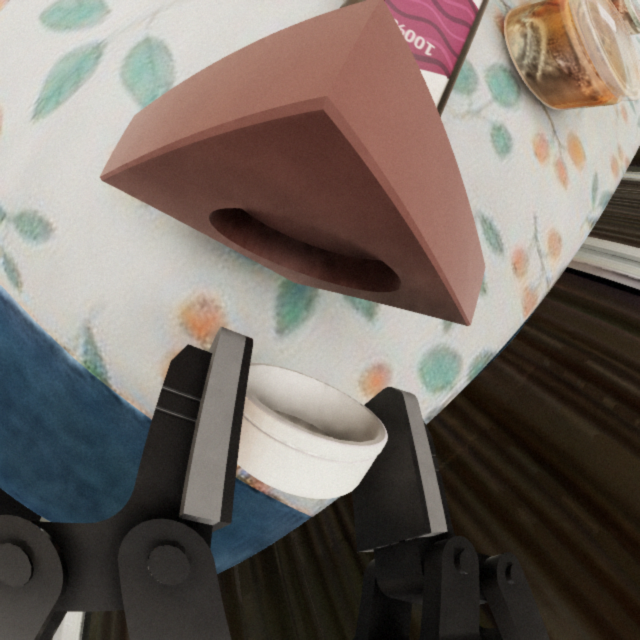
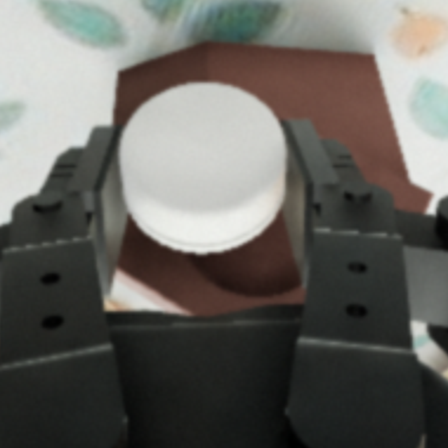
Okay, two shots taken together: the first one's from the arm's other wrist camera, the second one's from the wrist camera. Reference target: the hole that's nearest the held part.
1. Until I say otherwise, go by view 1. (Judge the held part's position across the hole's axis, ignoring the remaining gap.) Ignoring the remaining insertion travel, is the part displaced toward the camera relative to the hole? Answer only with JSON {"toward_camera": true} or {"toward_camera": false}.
{"toward_camera": false}
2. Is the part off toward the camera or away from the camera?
away from the camera
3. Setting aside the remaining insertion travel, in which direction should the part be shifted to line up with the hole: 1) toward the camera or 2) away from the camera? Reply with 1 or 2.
1
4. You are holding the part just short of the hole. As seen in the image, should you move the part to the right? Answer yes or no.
No
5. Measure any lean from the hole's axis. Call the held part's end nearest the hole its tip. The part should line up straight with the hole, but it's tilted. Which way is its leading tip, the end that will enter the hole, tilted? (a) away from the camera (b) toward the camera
b
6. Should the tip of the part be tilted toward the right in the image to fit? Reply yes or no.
no
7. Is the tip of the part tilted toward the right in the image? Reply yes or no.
yes
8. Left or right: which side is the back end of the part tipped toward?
Left
